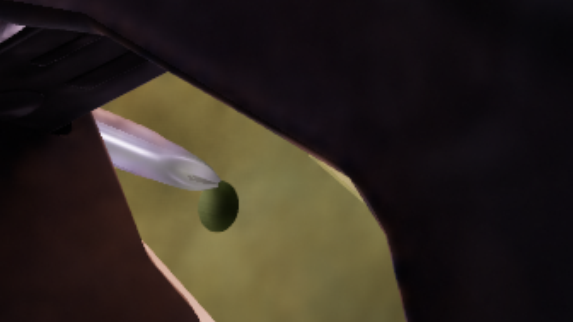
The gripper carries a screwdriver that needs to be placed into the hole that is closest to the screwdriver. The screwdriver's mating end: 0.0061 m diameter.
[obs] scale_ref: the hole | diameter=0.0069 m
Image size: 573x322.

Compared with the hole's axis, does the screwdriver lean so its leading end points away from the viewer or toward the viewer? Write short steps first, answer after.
If it were straight, the screwdriver would be seen about 39° from end-on
It's seen about 49° from end-on
Its tail end leans 49 - 39 = 10° away from the viewer, so its leading end points toward the viewer
Answer: Toward
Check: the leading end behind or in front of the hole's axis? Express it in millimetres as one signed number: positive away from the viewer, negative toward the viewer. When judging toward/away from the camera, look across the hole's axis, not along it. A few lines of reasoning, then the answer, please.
Leading end at [216, 181], hole at [218, 206]
Gap along the axis ≈ 1.7 mm
Pushed straight in, it lands at [224, 184]
Its miss has a component of 1.6 px toward the viewer
Scale that way ≈ 5.92 px/mm
Offset = 1.6 / 5.92 = 0.3 mm
Answer: -0.3
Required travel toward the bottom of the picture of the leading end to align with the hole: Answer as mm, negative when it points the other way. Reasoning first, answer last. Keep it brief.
Leading end at [216, 181], hole at [218, 206]
Gap along the axis ≈ 1.7 mm
Pushed straight in, it lands at [224, 184]
Its miss has a component of 23.0 px toward the top of the picture
Scale that way ≈ 7.59 px/mm
Offset = 23.0 / 7.59 = 3.0 mm
Answer: 3.0
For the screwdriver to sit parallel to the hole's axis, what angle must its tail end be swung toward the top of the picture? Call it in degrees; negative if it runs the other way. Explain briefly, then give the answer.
Leading end at [216, 181]
10 mm back along its center line: [161, 159]
If it were straight, that would be at [167, 168]
The difference has a component of 7.4 px toward the top of the picture
At about 7.86 px/mm, that's 7.4 / 7.86 = 0.9 mm
Its tail end leans asin(0.9 / 10) = 5° that way, so its leading end points toward the bottom of the picture
Answer: -5
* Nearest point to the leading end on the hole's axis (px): [210, 204]
